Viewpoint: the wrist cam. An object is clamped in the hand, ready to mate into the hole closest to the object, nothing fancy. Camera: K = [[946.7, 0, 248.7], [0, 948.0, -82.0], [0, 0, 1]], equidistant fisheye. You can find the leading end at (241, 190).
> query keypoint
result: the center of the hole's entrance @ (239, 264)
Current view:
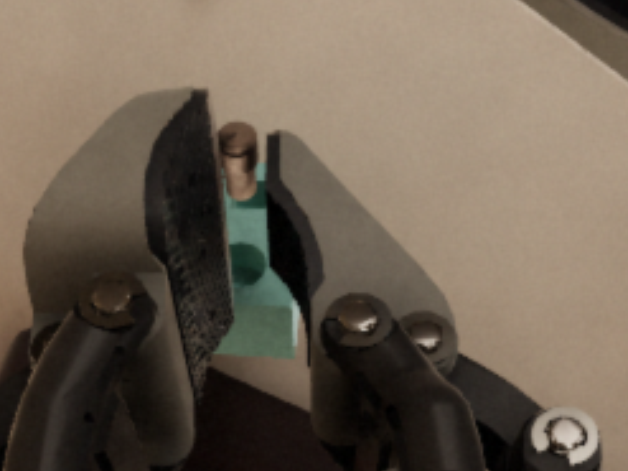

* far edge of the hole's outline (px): (236, 242)
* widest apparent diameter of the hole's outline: 53 px
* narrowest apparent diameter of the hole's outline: 44 px
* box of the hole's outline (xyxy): [213, 242, 266, 287]
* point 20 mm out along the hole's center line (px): (232, 207)
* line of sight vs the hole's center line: 33°
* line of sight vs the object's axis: 39°
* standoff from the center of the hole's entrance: 21.3 mm
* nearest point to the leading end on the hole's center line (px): (231, 203)

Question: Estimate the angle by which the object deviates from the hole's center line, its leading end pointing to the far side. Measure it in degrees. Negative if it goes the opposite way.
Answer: -2

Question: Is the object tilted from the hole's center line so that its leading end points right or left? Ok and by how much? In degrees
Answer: 1° left

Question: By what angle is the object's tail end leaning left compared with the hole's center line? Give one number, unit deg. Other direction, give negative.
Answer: -1

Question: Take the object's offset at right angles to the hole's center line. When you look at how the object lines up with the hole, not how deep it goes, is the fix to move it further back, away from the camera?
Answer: No

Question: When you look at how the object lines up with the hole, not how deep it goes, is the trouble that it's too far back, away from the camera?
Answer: Yes

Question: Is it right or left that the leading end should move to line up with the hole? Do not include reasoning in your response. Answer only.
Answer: left
